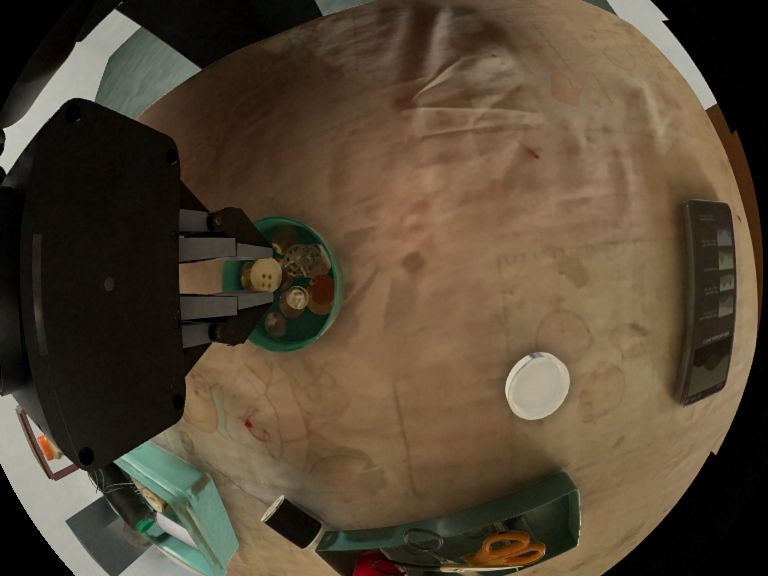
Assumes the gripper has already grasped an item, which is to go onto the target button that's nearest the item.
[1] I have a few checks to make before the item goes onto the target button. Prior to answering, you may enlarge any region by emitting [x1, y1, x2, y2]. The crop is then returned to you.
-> [230, 230, 350, 350]
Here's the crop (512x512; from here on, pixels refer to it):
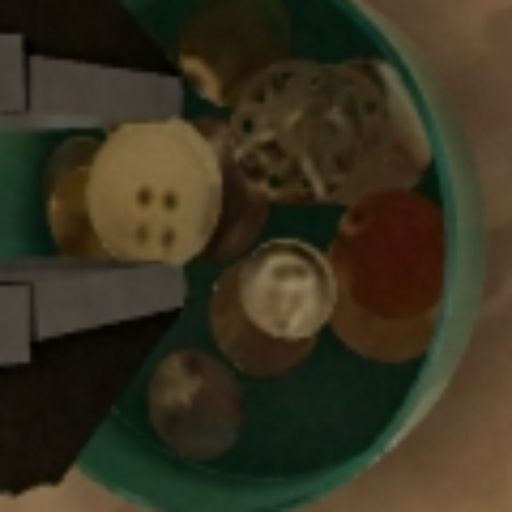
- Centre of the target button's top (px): [202, 191]
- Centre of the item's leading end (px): [159, 193]
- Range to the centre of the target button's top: 19.6 cm
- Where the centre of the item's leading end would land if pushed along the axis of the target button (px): [253, 187]
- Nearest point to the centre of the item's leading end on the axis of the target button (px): [104, 197]
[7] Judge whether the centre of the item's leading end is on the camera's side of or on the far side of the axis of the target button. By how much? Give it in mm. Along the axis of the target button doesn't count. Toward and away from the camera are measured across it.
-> 9.1 mm to the camera's side
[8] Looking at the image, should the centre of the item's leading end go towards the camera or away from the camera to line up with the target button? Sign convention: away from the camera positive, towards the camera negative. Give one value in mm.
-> 9.1
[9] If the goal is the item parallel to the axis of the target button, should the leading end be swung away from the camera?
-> No
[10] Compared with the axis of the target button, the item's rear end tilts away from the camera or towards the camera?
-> Towards
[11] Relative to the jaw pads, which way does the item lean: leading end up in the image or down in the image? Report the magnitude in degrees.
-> Unclear from this view: probably between 16 deg up and 17 deg down. I'd look again from closer, or from another side.
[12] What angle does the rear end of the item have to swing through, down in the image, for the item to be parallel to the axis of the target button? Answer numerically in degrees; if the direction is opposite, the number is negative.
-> 1
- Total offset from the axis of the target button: 9.1 mm
